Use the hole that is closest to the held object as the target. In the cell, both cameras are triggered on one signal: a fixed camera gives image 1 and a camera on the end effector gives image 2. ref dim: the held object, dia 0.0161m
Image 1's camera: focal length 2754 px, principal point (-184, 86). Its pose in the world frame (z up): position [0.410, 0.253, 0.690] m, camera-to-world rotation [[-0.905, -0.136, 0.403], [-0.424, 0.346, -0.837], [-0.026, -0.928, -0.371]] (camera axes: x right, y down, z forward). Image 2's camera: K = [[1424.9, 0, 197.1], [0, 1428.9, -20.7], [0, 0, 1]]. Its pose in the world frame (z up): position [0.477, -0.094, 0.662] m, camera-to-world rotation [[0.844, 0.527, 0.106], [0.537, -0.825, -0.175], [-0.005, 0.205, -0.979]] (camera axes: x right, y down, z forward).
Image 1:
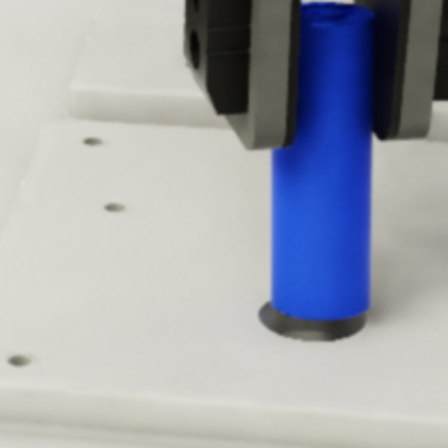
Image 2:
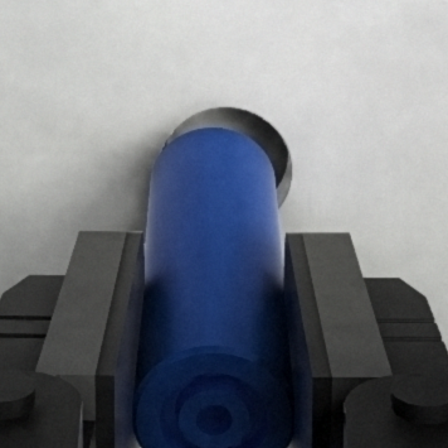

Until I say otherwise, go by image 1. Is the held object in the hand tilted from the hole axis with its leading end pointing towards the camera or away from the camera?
towards
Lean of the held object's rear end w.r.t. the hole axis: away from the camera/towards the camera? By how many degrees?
7 deg away
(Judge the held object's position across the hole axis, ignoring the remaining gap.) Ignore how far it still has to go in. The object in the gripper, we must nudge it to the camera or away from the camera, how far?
To the camera, 1 mm.
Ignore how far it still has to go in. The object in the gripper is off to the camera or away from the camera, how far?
Away from the camera, 1 mm.
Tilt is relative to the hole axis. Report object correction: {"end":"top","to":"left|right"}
{"end":"top","to":"right"}
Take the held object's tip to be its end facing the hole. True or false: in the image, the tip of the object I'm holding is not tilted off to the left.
True
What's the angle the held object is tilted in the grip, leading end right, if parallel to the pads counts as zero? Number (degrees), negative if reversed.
0
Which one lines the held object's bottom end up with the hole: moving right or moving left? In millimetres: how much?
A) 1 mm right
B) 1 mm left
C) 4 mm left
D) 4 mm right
B
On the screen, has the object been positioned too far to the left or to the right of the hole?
It has been positioned too far to the right.
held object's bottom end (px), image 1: (320, 305)
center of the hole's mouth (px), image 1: (312, 316)
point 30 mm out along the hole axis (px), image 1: (320, 147)
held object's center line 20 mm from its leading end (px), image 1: (321, 188)
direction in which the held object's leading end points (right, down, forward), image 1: [0.04, 0.97, 0.25]
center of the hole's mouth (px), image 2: (225, 171)
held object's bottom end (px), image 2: (212, 182)
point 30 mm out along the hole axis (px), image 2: (228, 264)
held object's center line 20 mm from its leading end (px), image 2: (213, 262)
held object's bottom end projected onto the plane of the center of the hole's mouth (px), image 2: (212, 178)
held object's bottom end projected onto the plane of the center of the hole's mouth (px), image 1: (320, 313)
